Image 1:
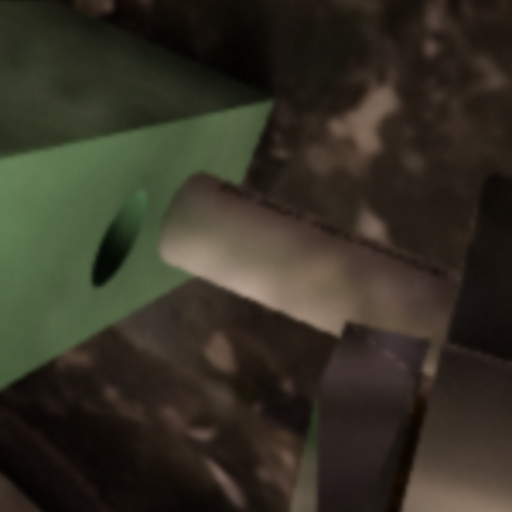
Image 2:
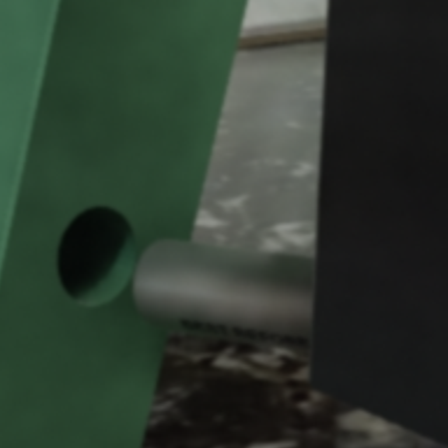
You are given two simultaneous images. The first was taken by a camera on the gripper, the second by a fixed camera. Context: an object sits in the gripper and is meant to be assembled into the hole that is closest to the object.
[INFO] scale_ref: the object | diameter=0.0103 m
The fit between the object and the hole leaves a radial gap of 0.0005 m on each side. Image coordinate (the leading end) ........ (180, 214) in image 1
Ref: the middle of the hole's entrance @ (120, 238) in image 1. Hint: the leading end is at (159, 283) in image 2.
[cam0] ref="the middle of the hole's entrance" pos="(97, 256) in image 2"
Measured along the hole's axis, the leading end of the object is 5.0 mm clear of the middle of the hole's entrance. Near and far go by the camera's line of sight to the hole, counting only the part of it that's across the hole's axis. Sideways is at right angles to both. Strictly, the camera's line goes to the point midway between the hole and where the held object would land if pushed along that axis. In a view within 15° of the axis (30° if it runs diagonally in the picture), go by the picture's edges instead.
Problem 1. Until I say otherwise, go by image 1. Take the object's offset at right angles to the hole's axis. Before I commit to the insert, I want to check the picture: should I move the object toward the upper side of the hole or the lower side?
Move it toward the lower side in the picture.
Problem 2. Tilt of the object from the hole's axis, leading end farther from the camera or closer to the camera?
Farther
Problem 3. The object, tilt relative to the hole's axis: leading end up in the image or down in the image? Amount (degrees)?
3 deg down
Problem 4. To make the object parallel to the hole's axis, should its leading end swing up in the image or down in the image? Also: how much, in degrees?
3 deg up
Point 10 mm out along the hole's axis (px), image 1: (200, 278)
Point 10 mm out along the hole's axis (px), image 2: (162, 277)
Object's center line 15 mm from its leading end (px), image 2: (268, 299)
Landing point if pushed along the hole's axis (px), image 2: (127, 273)
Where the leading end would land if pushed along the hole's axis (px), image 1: (140, 195)
